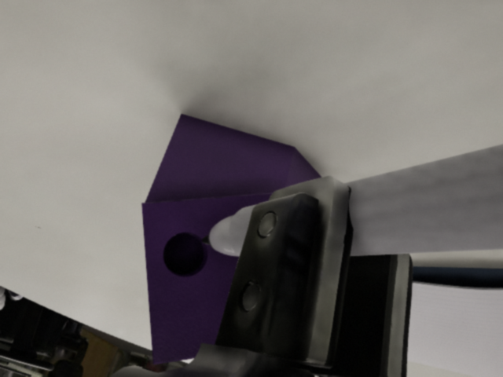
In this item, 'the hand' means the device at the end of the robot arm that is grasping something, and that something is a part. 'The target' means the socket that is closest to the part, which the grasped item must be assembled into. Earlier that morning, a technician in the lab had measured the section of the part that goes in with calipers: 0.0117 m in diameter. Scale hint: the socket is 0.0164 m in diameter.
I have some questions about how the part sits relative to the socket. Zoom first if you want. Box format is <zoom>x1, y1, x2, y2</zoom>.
<zoom>140, 170, 270, 300</zoom>
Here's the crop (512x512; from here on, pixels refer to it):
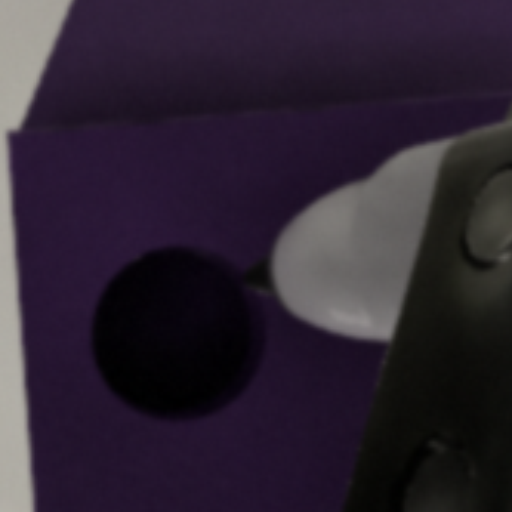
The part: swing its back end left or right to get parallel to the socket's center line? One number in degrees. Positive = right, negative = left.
-24
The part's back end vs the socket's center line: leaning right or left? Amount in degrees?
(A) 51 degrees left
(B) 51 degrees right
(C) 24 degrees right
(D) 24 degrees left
C
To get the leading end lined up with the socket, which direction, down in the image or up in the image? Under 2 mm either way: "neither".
Down
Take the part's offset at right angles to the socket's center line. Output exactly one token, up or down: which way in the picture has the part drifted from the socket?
up
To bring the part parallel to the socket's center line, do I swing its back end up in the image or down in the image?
Down
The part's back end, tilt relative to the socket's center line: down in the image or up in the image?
Up
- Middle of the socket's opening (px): (179, 332)
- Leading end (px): (258, 276)
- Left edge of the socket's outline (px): (91, 333)
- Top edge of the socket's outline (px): (181, 245)
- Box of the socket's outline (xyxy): [92, 246, 265, 420]
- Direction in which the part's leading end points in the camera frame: [-0.58, 0.16, 0.80]
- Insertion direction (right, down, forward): [-0.20, 0.13, 0.97]
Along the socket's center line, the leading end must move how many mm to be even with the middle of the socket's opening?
Unclear from nearly end-on: probably 3 to 21 mm. A look from the side would settle it.
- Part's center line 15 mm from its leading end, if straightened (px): (278, 273)
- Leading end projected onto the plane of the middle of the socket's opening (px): (244, 278)
